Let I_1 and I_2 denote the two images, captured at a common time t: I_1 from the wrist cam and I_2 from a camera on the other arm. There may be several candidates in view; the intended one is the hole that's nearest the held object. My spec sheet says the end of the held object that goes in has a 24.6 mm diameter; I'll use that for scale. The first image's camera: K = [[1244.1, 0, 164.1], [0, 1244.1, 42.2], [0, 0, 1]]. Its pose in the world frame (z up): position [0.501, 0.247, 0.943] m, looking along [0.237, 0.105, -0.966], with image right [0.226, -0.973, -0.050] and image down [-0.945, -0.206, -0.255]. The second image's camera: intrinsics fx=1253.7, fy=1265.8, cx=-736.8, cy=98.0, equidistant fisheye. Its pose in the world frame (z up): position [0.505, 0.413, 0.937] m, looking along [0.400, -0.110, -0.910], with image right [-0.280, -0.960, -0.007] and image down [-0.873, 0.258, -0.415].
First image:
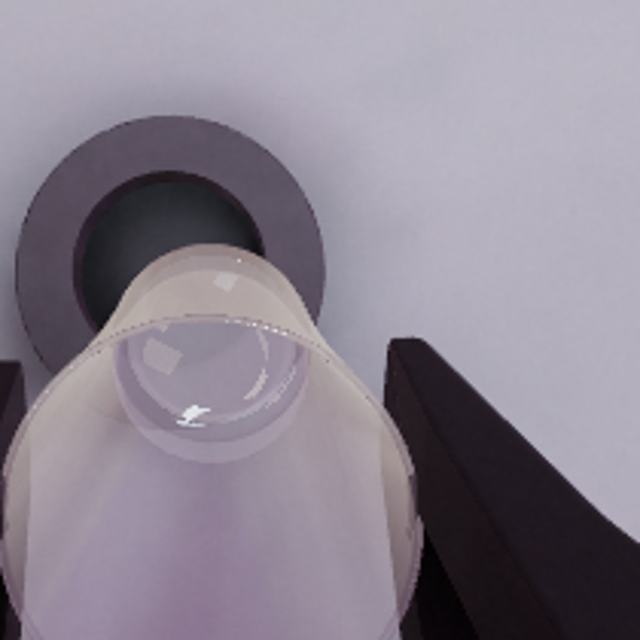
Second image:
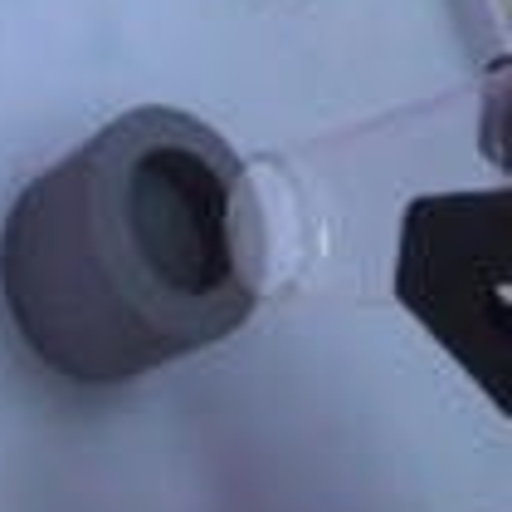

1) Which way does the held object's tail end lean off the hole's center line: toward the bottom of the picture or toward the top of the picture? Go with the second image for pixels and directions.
Down
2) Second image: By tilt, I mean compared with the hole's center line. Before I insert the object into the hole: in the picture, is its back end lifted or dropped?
Dropped
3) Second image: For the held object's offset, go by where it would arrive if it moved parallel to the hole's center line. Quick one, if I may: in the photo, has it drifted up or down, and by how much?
Down, 8 mm
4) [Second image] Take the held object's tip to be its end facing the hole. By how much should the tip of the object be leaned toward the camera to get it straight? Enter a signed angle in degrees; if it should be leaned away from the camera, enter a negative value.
-4°
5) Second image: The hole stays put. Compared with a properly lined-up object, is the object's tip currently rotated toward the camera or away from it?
The tip is rotated 4° toward the camera.
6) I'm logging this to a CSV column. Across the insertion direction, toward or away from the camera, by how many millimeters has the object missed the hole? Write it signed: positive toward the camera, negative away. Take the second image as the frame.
-7
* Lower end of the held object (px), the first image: (211, 339)
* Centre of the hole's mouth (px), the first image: (168, 267)
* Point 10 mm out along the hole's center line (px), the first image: (165, 261)
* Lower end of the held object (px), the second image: (263, 228)
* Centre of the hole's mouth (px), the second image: (184, 219)
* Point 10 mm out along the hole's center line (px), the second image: (220, 197)
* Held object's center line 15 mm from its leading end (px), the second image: (334, 218)
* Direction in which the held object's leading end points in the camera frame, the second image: [-0.13, 0.17, 0.98]
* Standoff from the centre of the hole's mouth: 9 mm
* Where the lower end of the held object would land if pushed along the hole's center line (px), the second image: (229, 247)
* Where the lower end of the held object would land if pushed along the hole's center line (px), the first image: (212, 340)
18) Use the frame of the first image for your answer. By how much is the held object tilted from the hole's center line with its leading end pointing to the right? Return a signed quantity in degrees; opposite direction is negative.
0
